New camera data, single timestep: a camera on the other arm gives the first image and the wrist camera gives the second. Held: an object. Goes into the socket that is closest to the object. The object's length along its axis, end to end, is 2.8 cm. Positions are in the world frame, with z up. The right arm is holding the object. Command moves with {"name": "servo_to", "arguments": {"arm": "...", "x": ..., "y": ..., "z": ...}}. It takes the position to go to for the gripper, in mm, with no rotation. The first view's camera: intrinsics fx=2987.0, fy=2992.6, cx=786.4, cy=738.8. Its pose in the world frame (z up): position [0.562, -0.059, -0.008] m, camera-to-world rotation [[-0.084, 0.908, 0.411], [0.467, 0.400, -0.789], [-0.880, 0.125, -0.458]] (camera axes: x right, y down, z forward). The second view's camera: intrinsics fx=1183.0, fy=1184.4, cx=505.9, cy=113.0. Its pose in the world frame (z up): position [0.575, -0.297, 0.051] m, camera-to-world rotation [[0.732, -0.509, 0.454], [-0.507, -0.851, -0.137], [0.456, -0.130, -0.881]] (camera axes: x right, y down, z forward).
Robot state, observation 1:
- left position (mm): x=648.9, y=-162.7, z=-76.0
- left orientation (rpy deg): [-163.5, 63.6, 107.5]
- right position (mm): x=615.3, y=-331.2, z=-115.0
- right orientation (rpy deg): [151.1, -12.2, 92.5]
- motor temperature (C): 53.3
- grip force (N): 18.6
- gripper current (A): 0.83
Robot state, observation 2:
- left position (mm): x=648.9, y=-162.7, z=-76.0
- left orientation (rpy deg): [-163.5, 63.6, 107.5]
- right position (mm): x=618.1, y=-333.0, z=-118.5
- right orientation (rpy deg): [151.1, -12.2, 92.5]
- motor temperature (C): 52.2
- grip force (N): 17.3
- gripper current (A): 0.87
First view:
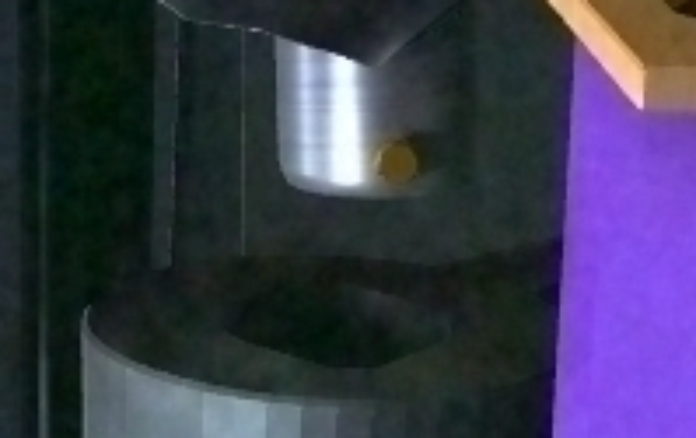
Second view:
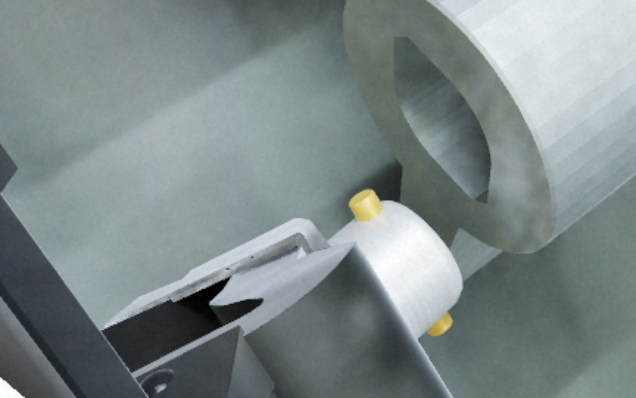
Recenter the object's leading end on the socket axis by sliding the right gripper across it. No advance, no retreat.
{"name": "servo_to", "arguments": {"arm": "right", "x": 618.1, "y": -317.6, "z": -108.5}}
